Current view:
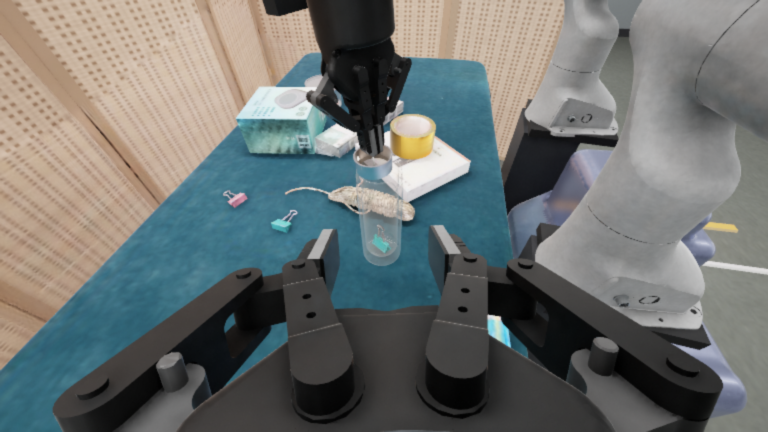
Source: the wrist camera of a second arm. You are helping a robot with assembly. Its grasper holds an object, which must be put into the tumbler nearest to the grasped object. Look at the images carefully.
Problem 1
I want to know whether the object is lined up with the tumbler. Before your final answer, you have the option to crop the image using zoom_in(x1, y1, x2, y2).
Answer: zoom_in(310, 120, 410, 220)
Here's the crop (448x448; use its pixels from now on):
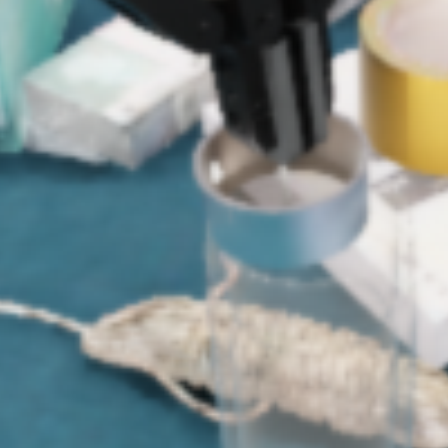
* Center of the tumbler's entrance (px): (309, 218)
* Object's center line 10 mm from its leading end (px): (285, 188)
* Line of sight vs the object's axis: 52 degrees
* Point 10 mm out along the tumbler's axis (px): (308, 191)
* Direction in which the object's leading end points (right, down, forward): [0.07, 0.68, 0.73]
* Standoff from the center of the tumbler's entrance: 2.8 mm
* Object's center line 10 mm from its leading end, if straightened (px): (287, 188)
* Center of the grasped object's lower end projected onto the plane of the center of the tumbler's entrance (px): (289, 223)
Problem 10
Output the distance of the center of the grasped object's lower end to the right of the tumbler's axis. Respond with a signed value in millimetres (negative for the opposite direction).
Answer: -6.0
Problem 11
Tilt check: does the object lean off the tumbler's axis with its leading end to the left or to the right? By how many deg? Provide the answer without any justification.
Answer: Right, 3 degrees
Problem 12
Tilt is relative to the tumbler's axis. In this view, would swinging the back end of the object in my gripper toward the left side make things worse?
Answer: Yes
